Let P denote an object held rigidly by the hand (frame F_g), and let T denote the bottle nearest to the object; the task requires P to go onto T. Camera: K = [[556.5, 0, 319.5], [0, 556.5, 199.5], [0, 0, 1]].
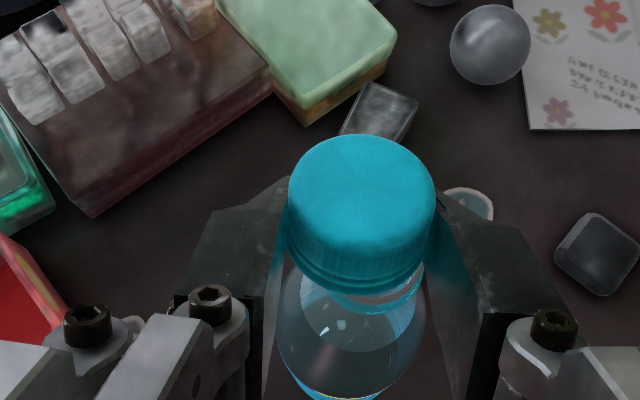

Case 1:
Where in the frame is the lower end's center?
(355, 231)
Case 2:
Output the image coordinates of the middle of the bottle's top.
(375, 244)
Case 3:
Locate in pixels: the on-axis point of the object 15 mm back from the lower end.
(362, 192)
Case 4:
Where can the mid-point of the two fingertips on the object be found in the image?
(355, 192)
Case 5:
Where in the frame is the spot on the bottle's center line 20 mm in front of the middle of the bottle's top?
(385, 218)
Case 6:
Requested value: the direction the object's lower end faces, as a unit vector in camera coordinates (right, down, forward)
[-0.04, 0.57, 0.82]
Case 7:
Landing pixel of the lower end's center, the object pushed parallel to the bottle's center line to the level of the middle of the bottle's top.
(351, 247)
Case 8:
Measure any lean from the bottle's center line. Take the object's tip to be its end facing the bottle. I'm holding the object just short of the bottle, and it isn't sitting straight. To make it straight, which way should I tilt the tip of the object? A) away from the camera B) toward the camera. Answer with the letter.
A
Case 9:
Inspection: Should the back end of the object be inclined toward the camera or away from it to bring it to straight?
The back end should be inclined 13.7° toward the camera.
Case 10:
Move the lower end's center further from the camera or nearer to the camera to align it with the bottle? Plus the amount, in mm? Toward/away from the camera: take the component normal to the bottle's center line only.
further, 2.7 mm
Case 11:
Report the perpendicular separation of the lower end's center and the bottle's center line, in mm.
6.1 mm
